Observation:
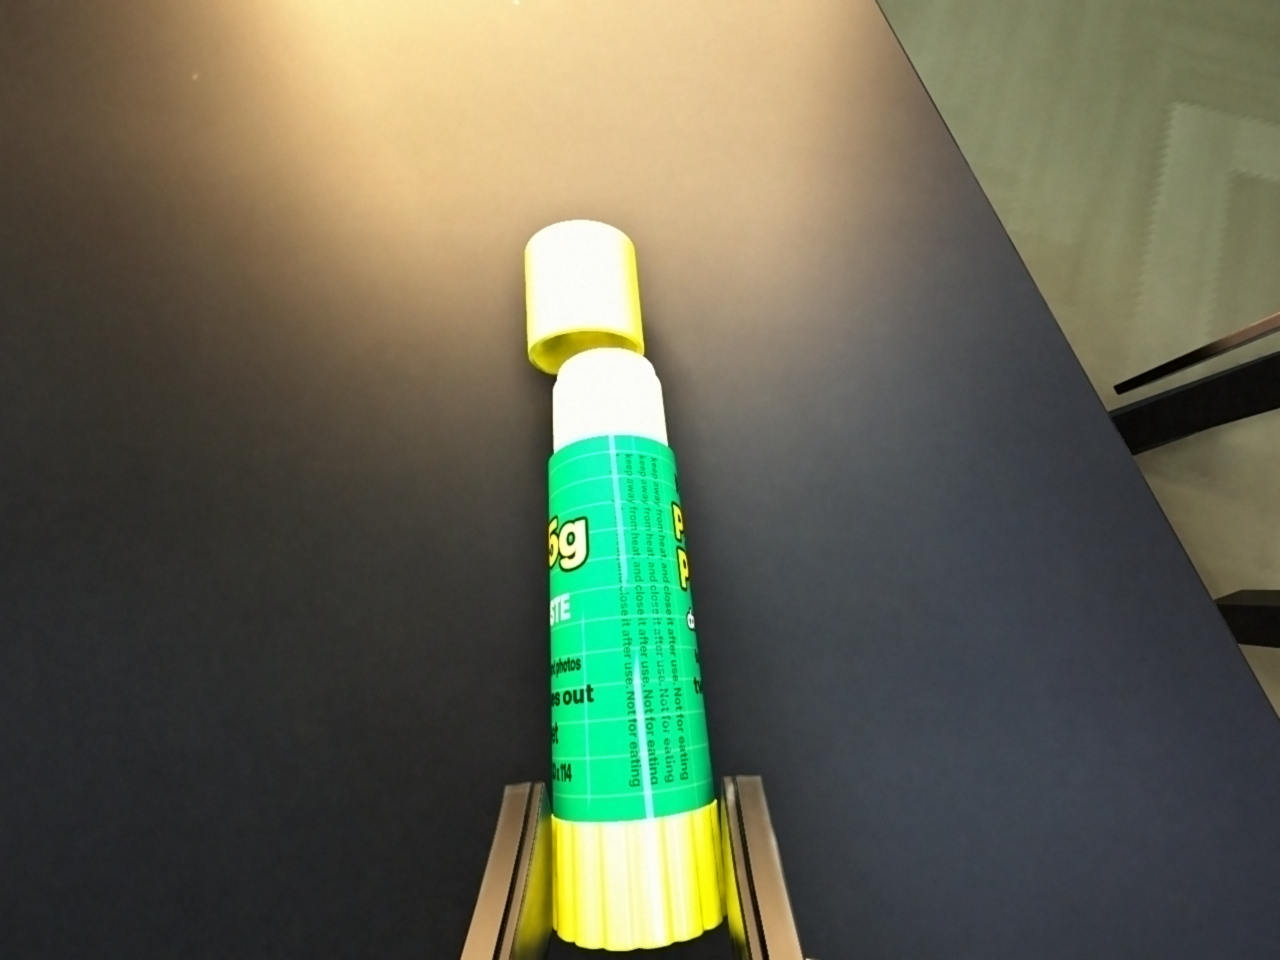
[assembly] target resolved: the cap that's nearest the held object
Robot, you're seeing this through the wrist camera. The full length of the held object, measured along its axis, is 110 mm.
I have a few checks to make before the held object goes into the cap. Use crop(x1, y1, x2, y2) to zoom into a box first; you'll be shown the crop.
crop(260, 190, 950, 880)
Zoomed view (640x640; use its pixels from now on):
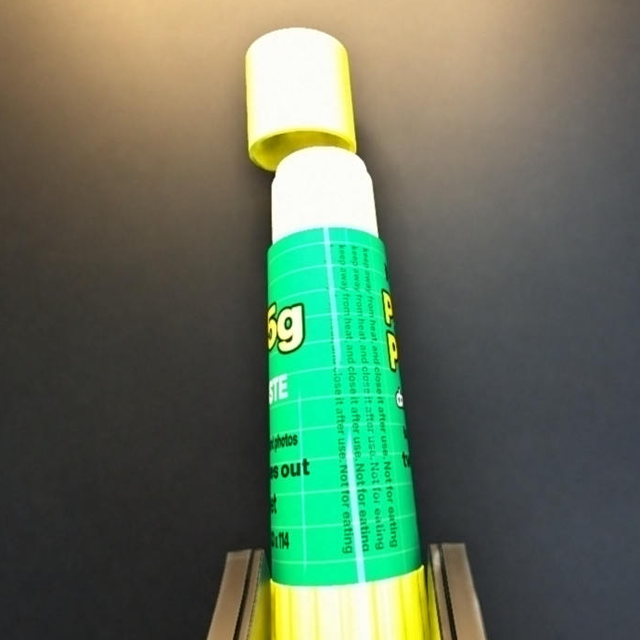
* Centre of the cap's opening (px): x=303, y=154
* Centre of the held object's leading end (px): x=321, y=173
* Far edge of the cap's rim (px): x=305, y=173
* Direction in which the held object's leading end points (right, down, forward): [-0.08, -0.91, 0.40]
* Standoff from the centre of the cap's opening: 7.5 mm
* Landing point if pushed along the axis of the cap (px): x=319, y=148
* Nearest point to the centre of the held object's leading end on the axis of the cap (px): x=304, y=179
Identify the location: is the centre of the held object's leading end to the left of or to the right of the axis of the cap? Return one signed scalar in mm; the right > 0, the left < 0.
+4.6
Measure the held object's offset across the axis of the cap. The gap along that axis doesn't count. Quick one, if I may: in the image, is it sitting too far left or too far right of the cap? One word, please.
right
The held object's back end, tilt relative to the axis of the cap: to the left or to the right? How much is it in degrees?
1° left
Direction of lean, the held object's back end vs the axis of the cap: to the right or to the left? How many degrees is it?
1° left
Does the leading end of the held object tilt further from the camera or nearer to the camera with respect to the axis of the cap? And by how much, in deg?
12° further
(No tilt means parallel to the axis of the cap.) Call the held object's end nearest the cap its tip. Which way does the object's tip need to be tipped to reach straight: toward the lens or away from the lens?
Toward the lens, by 12°.
